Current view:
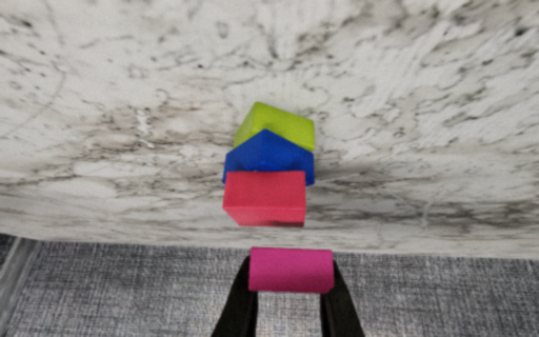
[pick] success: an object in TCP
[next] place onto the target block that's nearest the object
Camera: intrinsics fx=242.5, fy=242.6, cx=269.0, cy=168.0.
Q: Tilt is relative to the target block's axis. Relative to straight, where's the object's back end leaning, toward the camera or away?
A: It's leaning away from the camera.
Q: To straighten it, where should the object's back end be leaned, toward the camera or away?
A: It should be leaned toward the camera.
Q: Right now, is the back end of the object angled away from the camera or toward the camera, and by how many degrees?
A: Away from the camera, 3.7 degrees
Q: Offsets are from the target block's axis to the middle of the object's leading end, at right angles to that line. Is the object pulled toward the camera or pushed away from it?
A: pushed
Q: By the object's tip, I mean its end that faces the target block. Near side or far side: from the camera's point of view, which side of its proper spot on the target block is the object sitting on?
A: Far side
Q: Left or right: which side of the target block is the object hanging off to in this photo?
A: right
